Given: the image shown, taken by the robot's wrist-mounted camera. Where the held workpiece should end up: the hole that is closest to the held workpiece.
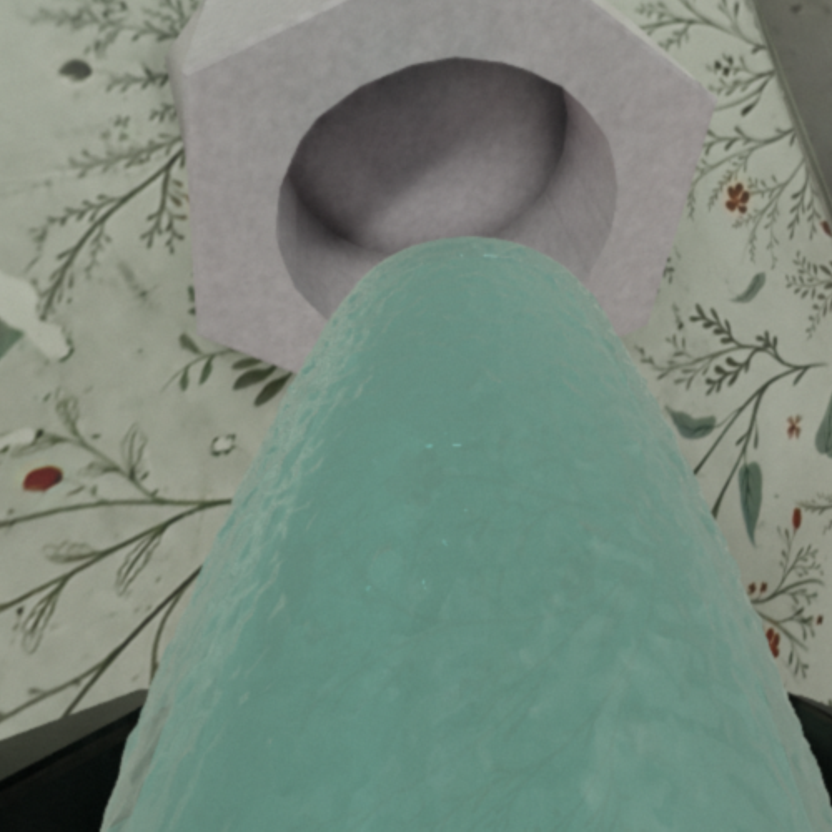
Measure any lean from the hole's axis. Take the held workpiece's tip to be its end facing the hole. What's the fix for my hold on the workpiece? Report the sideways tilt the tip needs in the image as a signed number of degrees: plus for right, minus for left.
-10°

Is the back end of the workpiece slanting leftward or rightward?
It slants leftward.

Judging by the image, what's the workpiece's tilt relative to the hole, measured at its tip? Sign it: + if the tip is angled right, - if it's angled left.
10°

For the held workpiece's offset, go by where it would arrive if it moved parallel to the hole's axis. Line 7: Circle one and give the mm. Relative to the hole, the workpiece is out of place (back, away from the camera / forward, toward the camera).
Back, away from the camera, 18.1 mm

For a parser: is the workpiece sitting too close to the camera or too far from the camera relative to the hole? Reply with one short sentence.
It is too far from the camera.

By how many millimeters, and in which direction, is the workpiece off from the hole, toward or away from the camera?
18.1 mm away from the camera
